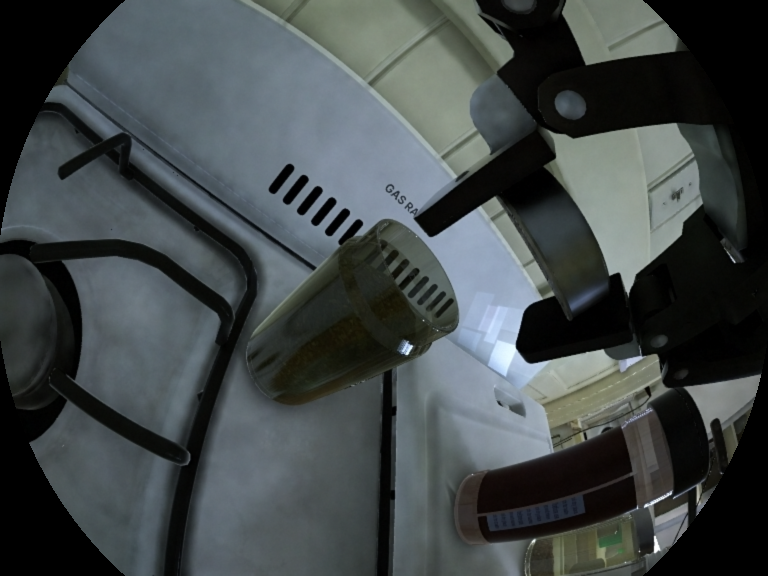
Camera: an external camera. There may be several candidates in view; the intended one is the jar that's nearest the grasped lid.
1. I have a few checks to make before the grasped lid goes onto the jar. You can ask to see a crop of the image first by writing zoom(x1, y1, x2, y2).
zoom(300, 160, 610, 470)
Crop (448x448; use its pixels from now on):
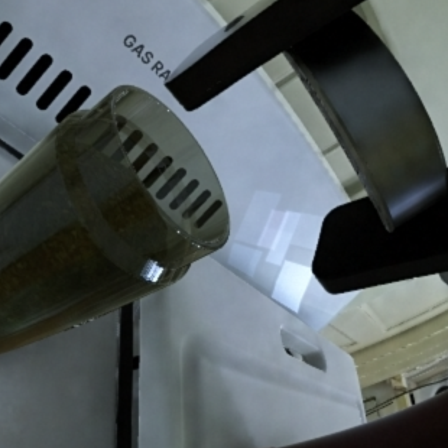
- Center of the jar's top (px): [177, 161]
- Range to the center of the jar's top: 8.2 cm
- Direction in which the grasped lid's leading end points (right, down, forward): [-0.72, 0.49, 0.49]
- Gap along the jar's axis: 31 mm
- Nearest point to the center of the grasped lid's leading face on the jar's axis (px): [302, 79]
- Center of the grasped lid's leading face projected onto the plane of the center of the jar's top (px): [210, 203]
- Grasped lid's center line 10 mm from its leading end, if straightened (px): [374, 103]

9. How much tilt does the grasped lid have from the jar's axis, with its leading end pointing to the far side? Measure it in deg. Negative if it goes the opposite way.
-1

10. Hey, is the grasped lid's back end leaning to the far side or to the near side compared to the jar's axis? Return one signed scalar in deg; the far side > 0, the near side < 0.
1

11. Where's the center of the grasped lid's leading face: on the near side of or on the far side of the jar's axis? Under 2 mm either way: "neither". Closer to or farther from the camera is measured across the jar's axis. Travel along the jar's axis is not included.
Far side

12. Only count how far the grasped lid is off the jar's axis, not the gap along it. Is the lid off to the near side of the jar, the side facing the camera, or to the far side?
far
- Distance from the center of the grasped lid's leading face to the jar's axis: 12 mm
